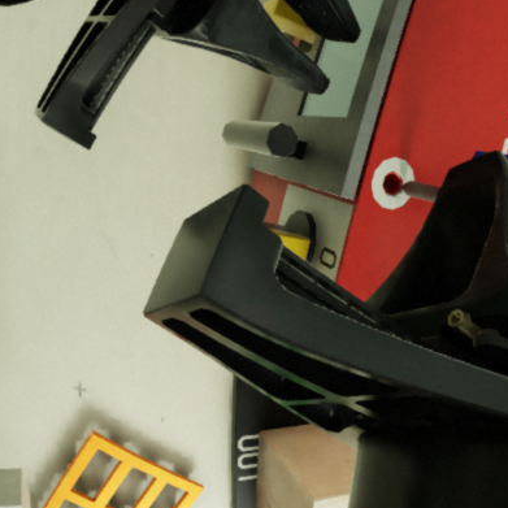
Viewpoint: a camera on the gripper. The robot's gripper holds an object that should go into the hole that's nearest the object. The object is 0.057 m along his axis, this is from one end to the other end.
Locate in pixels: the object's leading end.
[403, 186]
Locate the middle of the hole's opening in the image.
[393, 183]
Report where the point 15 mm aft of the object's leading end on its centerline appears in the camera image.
[427, 192]
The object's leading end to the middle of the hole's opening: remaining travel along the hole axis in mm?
2 mm
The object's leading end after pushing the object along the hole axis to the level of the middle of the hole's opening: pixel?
[400, 186]
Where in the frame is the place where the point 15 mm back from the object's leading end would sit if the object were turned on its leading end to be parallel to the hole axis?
[427, 192]
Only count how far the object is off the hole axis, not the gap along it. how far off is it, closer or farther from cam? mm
farther, 4 mm
